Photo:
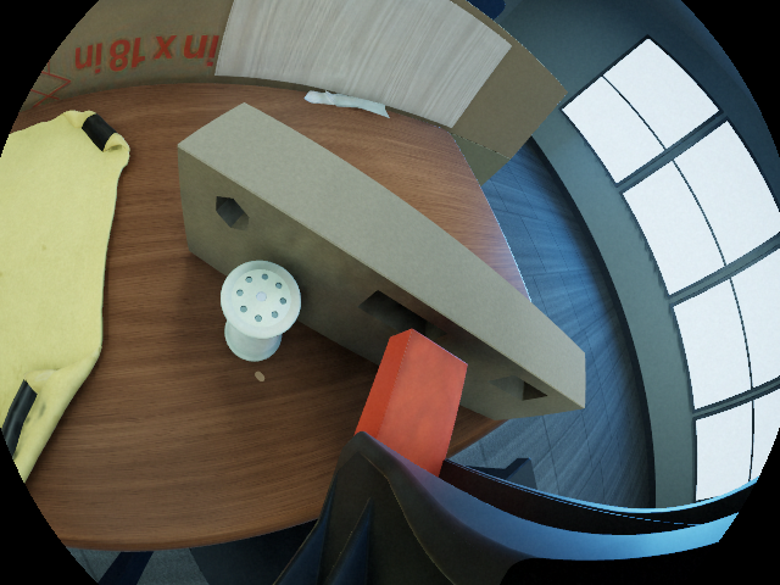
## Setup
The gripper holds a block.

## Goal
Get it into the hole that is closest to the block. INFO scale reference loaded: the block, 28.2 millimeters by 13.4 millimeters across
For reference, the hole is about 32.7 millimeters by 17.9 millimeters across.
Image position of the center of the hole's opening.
[401, 320]
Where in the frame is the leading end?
[429, 350]
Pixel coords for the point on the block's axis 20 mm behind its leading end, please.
[415, 401]
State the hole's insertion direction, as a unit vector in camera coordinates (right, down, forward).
[0.30, -0.77, 0.56]
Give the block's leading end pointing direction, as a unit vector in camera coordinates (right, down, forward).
[0.31, -0.77, 0.56]
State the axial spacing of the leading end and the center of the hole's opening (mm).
9.7
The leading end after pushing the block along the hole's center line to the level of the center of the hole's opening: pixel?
[435, 328]
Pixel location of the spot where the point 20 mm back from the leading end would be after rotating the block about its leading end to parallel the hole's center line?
[415, 401]
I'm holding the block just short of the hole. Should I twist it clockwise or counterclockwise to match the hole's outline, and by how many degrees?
Counterclockwise, 4 degrees.
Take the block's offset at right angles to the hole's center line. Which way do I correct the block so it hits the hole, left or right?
left
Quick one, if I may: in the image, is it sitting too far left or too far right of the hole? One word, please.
right
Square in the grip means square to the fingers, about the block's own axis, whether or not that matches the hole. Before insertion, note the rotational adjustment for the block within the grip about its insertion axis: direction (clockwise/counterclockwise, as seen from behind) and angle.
Counterclockwise, 7°
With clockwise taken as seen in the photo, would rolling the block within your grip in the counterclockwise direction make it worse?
No
